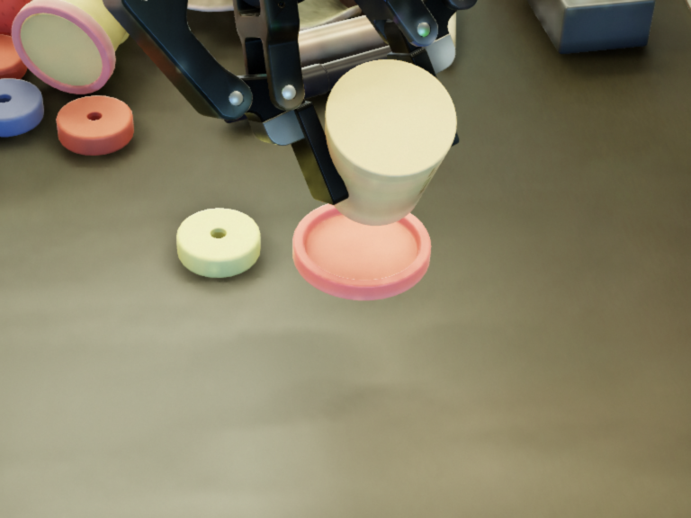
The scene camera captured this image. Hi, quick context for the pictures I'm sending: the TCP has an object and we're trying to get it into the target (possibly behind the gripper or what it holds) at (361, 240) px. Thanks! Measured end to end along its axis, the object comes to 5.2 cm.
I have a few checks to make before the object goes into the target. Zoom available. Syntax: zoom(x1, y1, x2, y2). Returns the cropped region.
zoom(130, 0, 530, 400)
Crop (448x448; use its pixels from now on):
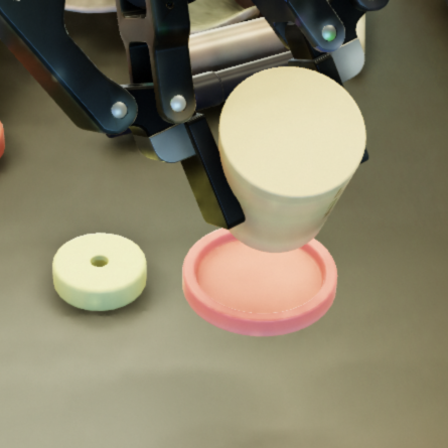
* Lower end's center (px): [272, 203]
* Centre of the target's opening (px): [259, 269]
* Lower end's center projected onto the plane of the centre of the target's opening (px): [269, 266]

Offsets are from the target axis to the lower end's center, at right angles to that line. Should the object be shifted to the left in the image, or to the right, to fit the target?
It should be shifted to the left.

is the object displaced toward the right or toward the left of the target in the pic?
toward the right
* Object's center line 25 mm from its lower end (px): [281, 170]

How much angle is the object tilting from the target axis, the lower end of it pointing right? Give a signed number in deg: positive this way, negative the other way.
-6

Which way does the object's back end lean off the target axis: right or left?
Right
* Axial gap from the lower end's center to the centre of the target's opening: 28 mm

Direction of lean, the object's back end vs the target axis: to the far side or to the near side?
Near side

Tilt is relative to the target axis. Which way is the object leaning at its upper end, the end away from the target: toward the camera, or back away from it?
Toward the camera
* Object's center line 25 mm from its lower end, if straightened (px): [275, 142]
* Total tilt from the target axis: 27°
